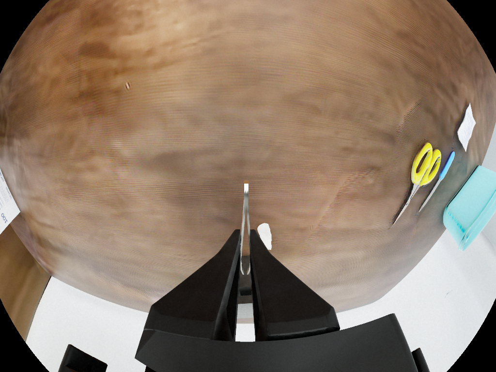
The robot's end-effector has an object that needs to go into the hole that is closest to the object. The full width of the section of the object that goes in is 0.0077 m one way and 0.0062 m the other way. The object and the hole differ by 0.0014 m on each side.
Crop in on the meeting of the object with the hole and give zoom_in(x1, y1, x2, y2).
zoom_in(200, 230, 300, 330)
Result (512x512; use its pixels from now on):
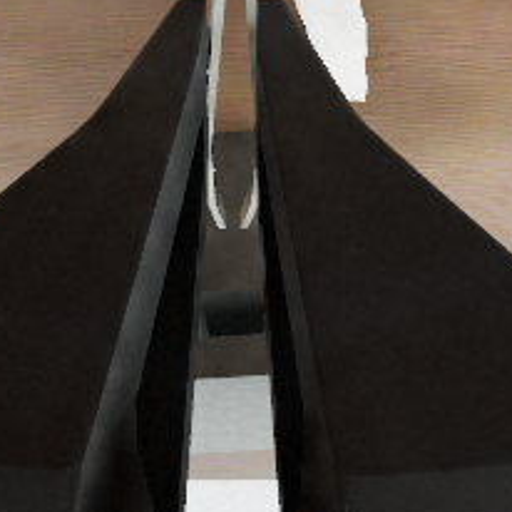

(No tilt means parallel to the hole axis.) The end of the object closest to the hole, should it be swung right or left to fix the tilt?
It should be swung right.

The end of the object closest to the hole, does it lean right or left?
It leans left.

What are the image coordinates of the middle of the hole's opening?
(232, 312)

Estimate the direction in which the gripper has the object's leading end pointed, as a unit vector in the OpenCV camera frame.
[-0.01, 0.83, 0.56]

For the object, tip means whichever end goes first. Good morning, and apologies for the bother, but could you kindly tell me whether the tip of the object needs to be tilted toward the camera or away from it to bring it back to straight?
Toward

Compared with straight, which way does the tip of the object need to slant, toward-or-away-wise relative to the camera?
Toward the camera

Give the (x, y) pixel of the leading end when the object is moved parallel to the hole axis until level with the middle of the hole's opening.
(242, 304)

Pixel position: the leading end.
(233, 220)

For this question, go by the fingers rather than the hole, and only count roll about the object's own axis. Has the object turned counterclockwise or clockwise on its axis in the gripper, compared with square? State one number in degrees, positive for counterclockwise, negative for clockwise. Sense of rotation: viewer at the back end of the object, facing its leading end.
1

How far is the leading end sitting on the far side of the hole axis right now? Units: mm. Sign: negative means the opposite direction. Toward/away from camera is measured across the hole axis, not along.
1.4

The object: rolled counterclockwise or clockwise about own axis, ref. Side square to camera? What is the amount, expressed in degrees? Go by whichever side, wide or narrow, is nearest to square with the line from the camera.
1° counterclockwise

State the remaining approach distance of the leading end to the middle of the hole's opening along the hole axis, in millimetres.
29.9 mm

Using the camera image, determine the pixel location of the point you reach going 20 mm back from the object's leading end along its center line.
(233, 148)

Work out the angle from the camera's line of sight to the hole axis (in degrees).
25
